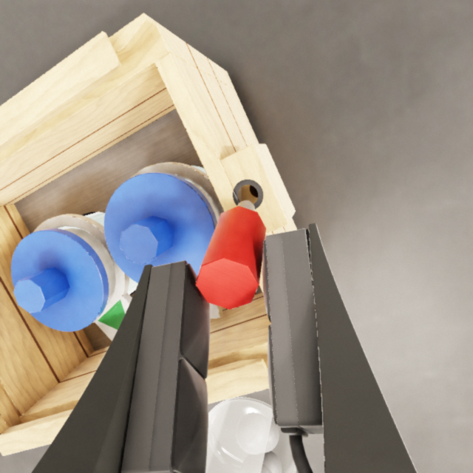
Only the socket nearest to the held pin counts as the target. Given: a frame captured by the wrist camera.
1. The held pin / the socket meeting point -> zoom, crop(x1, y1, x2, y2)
crop(190, 180, 290, 280)
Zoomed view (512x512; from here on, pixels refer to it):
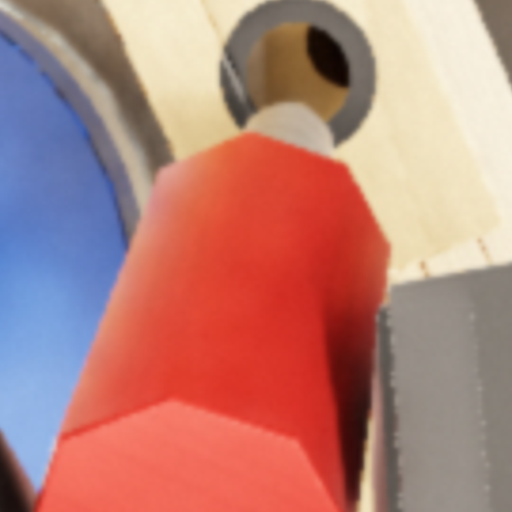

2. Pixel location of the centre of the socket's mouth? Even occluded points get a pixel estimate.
(297, 76)

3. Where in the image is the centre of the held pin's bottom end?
(293, 121)

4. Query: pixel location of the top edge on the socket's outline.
(297, 22)

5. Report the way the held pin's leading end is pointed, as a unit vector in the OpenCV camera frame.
[0.13, -0.49, 0.86]

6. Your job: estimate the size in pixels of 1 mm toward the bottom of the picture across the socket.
14.7

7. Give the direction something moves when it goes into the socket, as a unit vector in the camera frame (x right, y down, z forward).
[0.24, -0.24, 0.94]

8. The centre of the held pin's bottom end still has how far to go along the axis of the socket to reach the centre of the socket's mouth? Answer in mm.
Can't tell exactly when looking along the axis: roughly 0 to 14 mm. A look from the side would help.

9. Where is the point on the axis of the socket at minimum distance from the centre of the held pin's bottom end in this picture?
(288, 81)

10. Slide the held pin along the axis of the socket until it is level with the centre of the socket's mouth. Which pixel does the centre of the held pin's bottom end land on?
(302, 114)

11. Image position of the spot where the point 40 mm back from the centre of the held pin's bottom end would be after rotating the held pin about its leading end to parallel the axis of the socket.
(106, 257)

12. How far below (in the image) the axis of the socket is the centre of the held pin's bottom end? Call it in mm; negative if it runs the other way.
2.6

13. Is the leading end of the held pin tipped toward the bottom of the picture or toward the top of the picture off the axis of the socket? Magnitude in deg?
up, 15 degrees

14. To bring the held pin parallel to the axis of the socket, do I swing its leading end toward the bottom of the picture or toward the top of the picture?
down

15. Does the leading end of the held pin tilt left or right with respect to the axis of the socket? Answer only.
left

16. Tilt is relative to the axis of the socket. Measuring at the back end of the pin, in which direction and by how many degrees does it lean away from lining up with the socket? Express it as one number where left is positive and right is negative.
-6°
